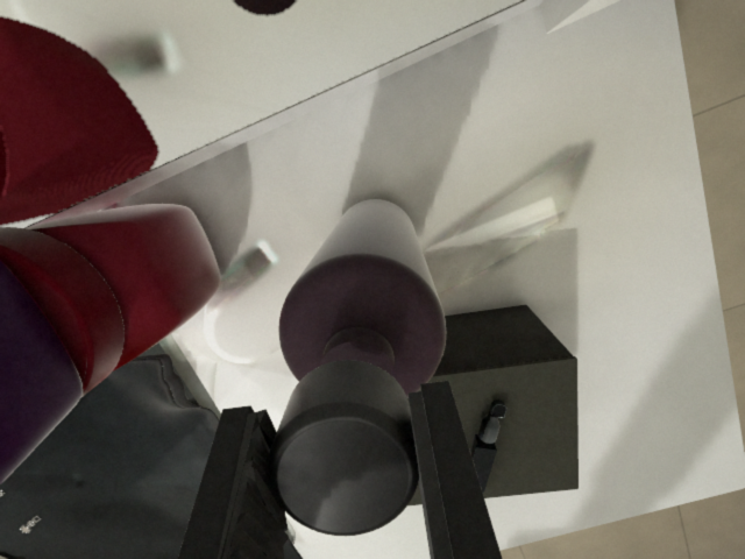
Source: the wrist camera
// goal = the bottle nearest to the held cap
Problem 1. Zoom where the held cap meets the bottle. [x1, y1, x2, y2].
[240, 260, 500, 520]
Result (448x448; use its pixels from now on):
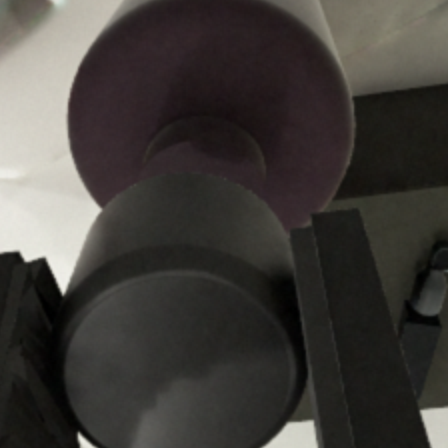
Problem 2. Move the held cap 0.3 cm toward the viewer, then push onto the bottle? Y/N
No. That move goes the wrong way. Swing the held cap's tail end 5° away from the viewer, pivoting on its leading end. Move the held cap 0.3 cm away from the viewer. Then guide it straight on.
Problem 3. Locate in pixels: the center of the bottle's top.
(200, 199)
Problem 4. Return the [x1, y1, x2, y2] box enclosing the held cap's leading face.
[81, 171, 293, 359]
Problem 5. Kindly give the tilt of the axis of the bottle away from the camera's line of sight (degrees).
33
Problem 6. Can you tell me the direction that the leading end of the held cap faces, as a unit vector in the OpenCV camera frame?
[-0.01, -0.23, 0.97]
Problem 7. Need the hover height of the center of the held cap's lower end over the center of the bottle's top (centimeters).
2.5
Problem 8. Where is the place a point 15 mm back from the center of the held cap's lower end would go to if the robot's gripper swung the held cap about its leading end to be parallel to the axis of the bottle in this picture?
(177, 338)
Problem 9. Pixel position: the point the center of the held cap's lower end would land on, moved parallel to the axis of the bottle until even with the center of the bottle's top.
(199, 185)
